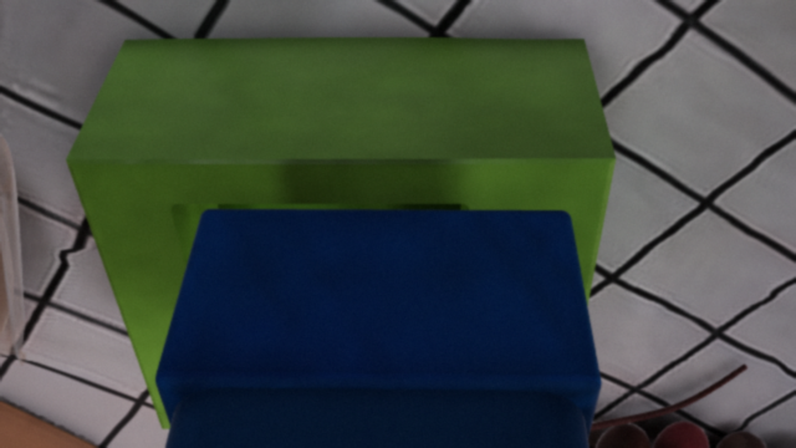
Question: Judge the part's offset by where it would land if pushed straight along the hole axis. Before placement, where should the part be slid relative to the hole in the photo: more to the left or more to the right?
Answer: It should be slid more to the left.
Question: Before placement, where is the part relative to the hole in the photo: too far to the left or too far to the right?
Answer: It's too far to the right.
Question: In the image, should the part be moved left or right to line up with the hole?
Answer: Left
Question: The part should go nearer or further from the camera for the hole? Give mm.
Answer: Further, 27.8 mm.
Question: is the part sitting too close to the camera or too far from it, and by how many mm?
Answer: too close to the camera, 27.8 mm
